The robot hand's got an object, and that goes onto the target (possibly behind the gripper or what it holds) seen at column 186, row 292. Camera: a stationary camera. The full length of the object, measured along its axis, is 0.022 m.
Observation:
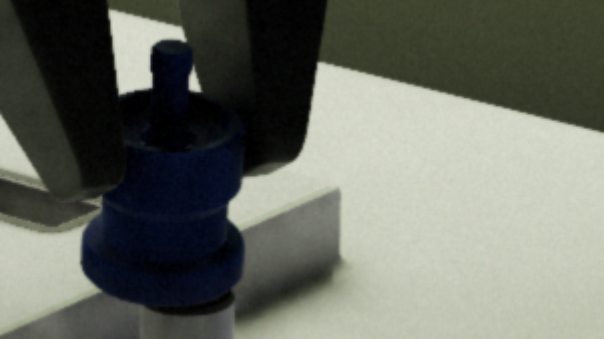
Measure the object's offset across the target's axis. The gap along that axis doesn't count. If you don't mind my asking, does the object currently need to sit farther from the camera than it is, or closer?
closer

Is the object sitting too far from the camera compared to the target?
Yes

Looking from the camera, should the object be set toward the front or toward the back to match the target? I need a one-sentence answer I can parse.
It should be set toward the front.

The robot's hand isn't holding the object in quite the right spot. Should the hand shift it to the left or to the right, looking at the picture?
It should shift it to the right.

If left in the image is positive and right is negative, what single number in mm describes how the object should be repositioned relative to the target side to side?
-2.2 mm

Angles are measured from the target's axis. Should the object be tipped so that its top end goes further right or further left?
left

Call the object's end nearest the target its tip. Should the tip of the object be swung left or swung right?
It should be swung right.

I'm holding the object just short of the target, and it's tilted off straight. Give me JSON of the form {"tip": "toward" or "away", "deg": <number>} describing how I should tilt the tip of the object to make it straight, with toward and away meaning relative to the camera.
{"tip": "toward", "deg": 7.8}
